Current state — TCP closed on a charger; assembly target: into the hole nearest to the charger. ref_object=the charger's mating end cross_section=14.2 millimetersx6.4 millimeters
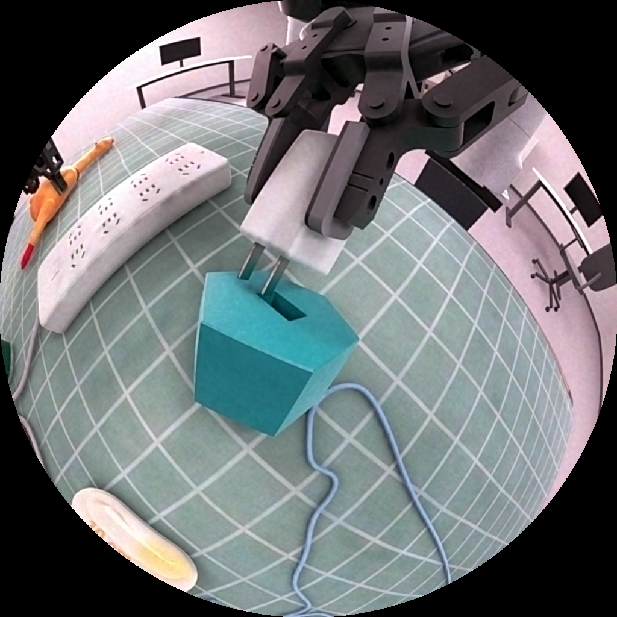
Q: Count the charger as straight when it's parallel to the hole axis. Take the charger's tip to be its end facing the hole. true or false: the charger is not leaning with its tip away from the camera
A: true
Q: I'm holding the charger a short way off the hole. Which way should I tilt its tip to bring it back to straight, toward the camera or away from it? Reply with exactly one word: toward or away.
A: away
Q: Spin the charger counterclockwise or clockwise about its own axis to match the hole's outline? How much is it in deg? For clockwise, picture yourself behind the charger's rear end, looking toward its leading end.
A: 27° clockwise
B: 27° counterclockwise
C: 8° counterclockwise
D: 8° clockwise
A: D
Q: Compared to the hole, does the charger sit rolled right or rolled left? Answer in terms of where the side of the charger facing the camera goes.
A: right
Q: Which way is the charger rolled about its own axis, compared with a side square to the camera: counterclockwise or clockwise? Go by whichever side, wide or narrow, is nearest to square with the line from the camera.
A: clockwise
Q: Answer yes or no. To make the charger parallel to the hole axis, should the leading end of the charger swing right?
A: yes
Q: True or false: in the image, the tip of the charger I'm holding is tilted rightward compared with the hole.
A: False
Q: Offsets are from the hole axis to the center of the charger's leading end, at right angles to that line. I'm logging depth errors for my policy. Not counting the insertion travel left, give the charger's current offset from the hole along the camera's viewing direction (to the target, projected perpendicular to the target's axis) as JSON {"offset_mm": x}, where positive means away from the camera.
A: {"offset_mm": 2.2}
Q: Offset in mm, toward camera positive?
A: -2.2 mm
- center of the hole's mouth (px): (281, 304)
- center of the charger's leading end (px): (253, 286)
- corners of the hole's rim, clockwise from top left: (255, 293), (274, 290), (308, 315), (289, 321)
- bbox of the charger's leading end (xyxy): [236, 277, 271, 296]
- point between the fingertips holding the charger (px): (299, 201)
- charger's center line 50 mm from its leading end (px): (318, 174)
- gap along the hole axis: 2.1 mm
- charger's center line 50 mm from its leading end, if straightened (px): (302, 158)
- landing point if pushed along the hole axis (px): (252, 291)
